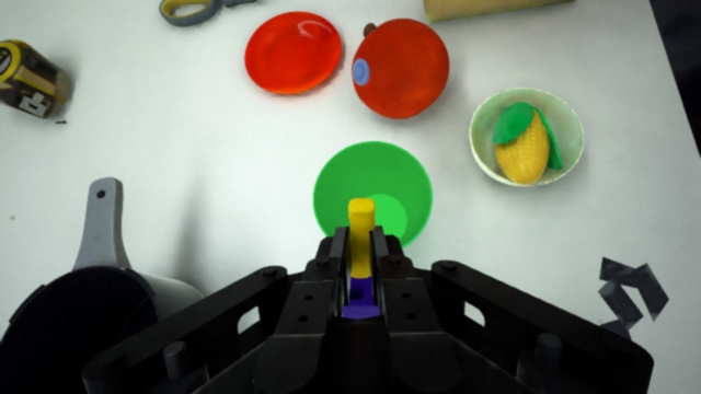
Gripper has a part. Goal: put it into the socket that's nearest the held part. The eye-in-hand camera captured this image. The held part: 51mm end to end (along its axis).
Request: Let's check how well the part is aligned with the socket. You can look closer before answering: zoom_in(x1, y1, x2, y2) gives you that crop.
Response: zoom_in(290, 210, 410, 330)
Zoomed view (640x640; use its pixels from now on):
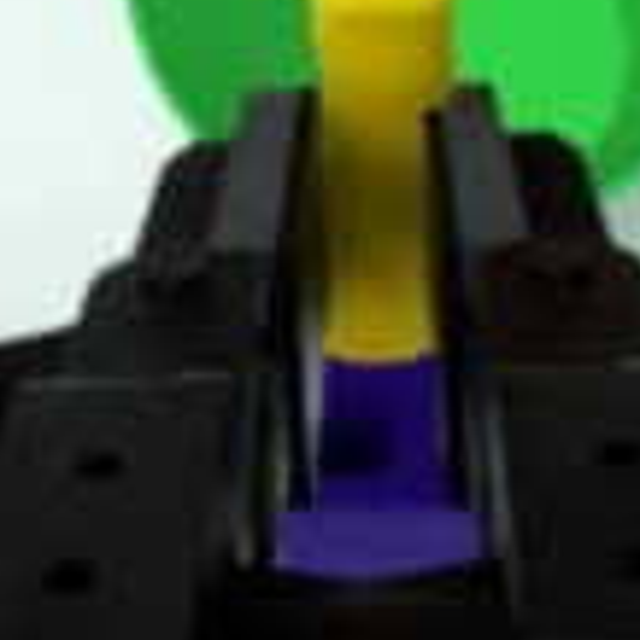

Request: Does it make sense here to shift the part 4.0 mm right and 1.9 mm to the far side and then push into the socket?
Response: Not yet. That move goes the wrong way. Move the part 4.0 mm left and 1.9 mm to the far side. Then push it straight in.
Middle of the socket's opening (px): [338, 434]
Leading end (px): [376, 330]
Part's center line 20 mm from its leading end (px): [378, 206]
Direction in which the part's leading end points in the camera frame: [0.01, 0.75, 0.66]
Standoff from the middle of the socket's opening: 23.5 mm
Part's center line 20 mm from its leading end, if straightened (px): [379, 210]
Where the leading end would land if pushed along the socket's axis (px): [373, 449]
